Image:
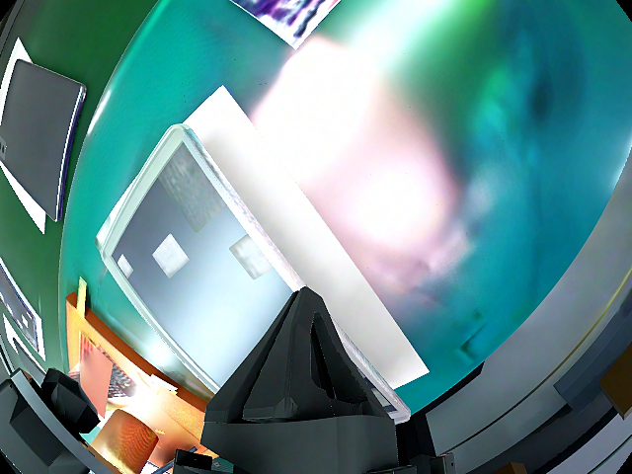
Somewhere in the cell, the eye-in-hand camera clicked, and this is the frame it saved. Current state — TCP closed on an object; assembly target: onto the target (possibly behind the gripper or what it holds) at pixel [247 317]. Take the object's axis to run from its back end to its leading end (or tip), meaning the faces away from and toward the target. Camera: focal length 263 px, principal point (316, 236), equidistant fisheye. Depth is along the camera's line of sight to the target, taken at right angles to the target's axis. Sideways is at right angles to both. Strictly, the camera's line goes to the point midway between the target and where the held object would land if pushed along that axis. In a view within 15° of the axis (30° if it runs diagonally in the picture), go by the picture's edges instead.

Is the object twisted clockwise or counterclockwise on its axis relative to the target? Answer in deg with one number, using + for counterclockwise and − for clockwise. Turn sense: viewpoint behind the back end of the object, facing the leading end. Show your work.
Across its leading end, its midline runs from (130, 201) to (329, 426)
Matched to the target, that would run from (131, 200) to (328, 426)
So it's rolled about 1° counterclockwise
So: 1

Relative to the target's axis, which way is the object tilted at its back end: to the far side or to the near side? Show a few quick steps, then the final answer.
Leading end at (233, 337)
10 mm back along its center line: (226, 346)
If it were straight, that would be at (229, 346)
The difference has a component of 1.5 px to the far side
At about 0.89 px/mm, that's 1.5 / 0.89 = 1.7 mm
Its back end leans asin(1.7 / 10) = 10° that way, so its leading end points to the near side
So: Far side

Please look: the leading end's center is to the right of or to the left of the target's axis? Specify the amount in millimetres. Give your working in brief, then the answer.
Leading end at (233, 337), target at (247, 317)
Gap along the axis ≈ 28.1 mm
Pushed straight on, it lands at (244, 316)
Its miss has a component of 3.8 px left
Scale that way ≈ 1.2 px/mm
Offset = 3.8 / 1.2 = 3.2 mm
So: 3.2 mm left

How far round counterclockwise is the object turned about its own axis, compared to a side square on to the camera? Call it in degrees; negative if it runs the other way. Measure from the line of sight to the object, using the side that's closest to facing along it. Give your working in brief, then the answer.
Across its leading end, its midline runs from (130, 201) to (329, 426)
Square to the camera, that would run from (120, 235) to (363, 417)
So it's rolled about 19° clockwise
So: -19

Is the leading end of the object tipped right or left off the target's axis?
Right

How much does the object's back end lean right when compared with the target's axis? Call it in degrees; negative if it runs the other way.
-8

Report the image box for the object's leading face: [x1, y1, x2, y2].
[105, 118, 413, 429]

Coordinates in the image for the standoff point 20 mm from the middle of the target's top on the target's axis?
(240, 332)

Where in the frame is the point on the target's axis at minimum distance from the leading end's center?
(237, 338)
